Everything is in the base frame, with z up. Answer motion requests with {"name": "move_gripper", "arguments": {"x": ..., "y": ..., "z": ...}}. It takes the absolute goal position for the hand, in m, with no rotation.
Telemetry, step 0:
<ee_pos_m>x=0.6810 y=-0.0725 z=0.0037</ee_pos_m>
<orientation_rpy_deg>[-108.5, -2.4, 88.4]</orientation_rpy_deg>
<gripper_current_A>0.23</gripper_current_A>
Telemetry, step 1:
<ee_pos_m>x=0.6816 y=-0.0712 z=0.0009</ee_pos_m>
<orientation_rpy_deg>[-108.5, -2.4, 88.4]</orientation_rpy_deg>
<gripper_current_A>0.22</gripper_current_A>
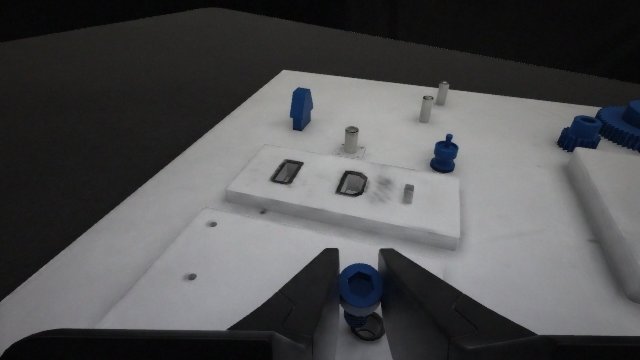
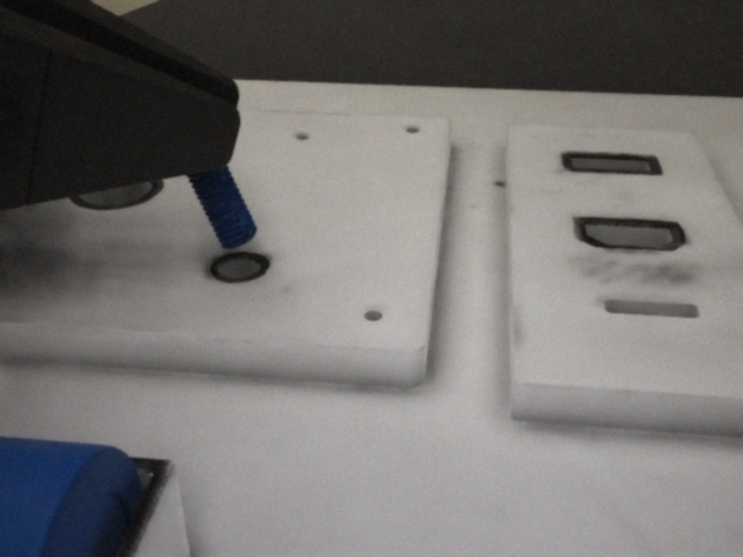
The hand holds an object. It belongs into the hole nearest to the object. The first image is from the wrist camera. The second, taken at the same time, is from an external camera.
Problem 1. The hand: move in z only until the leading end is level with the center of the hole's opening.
{"name": "move_gripper", "arguments": {"x": 0.6816, "y": -0.0712, "z": -0.0035}}
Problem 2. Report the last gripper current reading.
0.22 A
